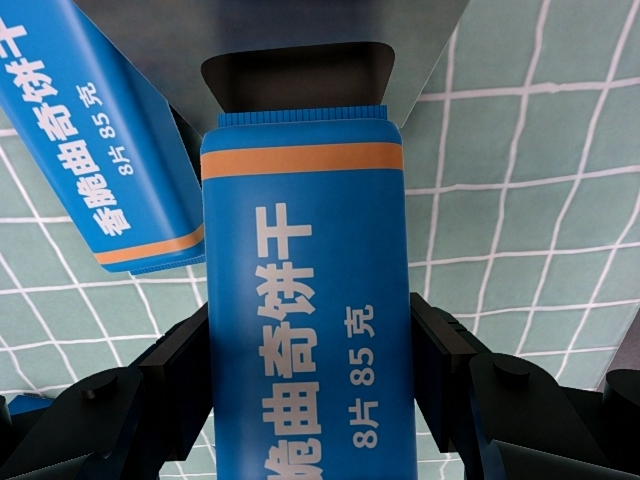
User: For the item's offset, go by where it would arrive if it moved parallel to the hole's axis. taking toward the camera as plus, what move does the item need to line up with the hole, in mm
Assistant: -3.7 mm

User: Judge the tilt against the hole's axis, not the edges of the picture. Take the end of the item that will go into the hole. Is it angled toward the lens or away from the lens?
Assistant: Toward the lens

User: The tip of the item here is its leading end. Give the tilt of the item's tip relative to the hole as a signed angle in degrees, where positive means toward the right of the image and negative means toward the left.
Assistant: +2°
